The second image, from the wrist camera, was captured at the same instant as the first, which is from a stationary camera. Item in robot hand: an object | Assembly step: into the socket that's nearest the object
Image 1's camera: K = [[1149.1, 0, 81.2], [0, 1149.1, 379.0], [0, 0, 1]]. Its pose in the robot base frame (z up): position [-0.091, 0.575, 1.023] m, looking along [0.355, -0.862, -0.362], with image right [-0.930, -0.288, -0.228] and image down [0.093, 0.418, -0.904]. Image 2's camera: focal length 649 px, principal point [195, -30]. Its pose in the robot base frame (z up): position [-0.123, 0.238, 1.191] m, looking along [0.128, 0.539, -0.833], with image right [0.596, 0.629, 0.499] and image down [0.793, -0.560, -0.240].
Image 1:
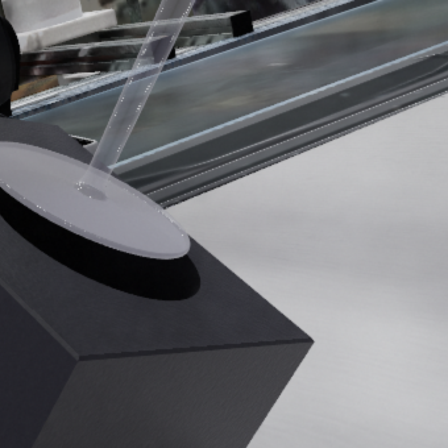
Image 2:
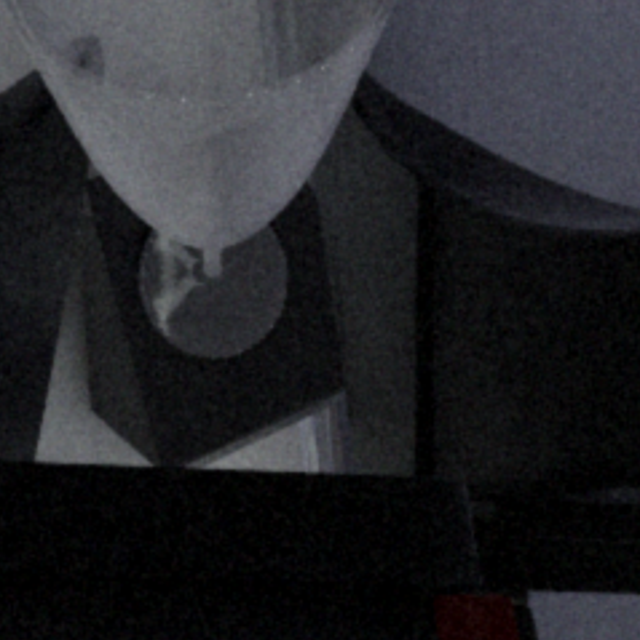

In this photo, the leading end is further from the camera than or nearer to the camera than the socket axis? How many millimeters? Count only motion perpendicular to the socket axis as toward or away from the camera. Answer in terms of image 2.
nearer, 9.0 mm

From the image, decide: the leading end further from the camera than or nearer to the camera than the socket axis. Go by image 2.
nearer
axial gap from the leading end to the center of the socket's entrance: 3.4 mm

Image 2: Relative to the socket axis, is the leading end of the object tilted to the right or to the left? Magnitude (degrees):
0°

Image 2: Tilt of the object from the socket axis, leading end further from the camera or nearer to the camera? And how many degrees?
further, 3°

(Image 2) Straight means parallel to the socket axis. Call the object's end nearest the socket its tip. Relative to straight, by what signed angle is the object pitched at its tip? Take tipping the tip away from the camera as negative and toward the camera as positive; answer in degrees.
-3°
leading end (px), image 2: [212, 272]
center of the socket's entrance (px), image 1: [96, 232]
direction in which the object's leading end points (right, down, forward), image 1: [-0.41, 0.82, 0.40]
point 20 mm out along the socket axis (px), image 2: [208, 234]
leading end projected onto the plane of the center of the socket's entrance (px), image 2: [212, 275]
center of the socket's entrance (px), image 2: [209, 251]
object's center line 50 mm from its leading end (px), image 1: [174, 10]
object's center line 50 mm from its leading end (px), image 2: [210, 236]
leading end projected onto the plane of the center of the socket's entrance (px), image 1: [79, 213]
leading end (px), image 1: [85, 201]
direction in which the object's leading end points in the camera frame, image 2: [0.03, 0.60, 0.80]
